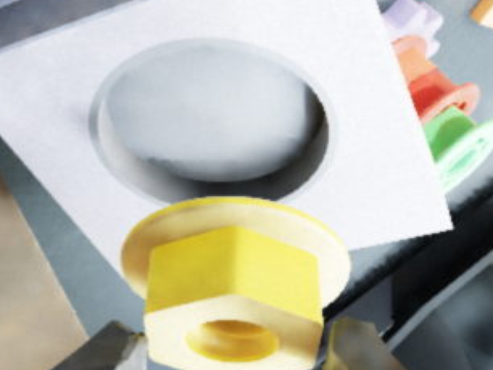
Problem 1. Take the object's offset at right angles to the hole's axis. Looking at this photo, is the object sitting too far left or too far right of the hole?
It's sitting too far right.

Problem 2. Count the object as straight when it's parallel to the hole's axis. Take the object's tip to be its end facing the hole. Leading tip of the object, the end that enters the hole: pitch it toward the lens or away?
Away

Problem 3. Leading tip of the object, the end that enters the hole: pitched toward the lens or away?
Toward the lens

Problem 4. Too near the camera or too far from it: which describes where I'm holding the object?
Too far from it.

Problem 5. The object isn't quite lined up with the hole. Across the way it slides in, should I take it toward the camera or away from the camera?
toward

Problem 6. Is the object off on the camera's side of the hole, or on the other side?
the other side
